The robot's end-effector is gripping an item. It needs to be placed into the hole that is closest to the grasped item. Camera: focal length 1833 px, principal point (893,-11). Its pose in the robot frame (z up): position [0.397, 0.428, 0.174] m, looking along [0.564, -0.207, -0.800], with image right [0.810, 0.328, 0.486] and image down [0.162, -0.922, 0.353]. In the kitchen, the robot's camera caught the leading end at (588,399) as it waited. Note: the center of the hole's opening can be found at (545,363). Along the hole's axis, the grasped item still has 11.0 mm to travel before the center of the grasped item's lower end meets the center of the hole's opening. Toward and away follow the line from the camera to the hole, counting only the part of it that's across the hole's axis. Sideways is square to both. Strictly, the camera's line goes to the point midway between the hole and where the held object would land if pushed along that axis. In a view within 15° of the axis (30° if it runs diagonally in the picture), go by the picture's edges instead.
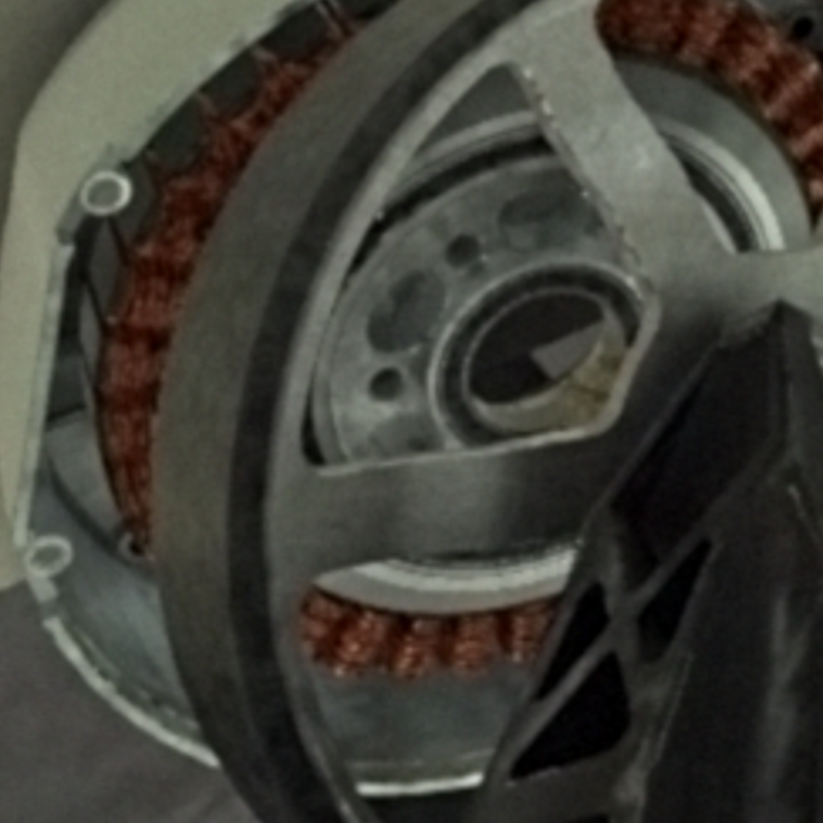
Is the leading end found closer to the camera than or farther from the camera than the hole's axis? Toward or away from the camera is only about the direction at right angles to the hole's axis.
Closer
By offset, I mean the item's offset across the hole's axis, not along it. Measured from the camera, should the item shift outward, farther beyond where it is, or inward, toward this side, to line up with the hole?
Outward
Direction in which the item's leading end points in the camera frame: [-0.65, 0.04, 0.76]
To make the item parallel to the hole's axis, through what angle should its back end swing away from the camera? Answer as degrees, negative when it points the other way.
14
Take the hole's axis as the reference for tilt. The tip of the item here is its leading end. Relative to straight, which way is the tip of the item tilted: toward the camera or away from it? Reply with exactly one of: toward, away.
away
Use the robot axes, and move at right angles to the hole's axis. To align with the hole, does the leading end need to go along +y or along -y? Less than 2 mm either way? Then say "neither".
-y
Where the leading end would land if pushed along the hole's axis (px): (548,338)
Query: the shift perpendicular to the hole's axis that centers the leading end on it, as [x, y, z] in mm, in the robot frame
[0.6, -2.6, 0.0]
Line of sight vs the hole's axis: 38°
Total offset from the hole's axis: 2.7 mm
